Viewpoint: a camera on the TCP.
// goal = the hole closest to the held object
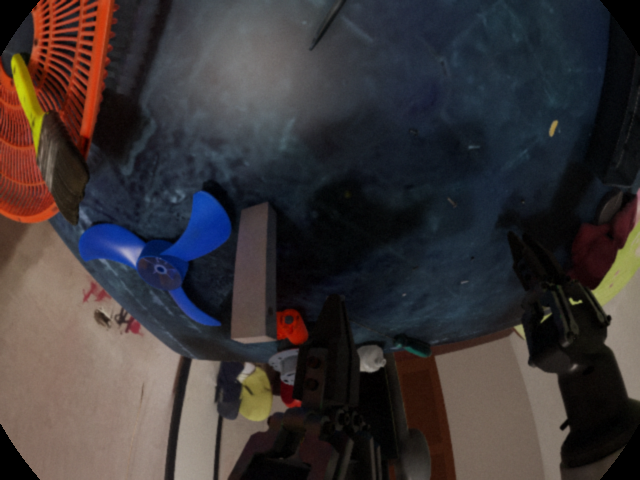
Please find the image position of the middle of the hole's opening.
(270, 311)

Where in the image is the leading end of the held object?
(326, 302)

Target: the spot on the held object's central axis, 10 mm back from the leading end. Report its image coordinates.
(343, 297)

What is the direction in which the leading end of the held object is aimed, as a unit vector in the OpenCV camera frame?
[-0.93, 0.31, 0.18]

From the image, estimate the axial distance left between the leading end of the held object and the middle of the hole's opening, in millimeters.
34 mm

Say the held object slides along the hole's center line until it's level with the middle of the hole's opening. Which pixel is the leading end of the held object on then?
(271, 311)

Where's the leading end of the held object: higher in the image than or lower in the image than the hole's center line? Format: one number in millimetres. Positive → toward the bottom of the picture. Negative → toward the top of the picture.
0
